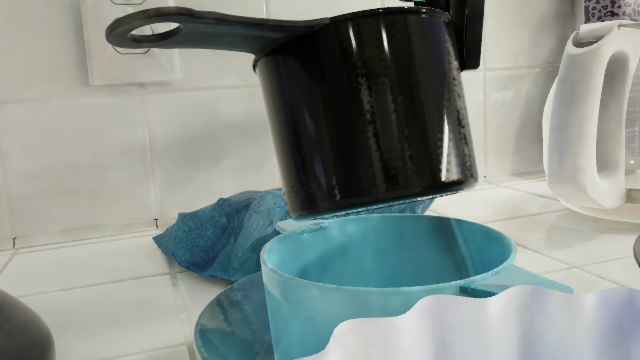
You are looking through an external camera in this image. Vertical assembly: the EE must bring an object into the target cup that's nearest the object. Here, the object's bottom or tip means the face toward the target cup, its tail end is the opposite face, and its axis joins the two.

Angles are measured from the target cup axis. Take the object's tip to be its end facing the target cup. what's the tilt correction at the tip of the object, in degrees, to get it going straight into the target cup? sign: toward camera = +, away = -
-14°
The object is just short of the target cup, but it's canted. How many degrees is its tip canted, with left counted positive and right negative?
-8°
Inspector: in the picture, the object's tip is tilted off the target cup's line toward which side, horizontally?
Right
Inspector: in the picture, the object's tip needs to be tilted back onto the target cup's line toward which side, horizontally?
Left
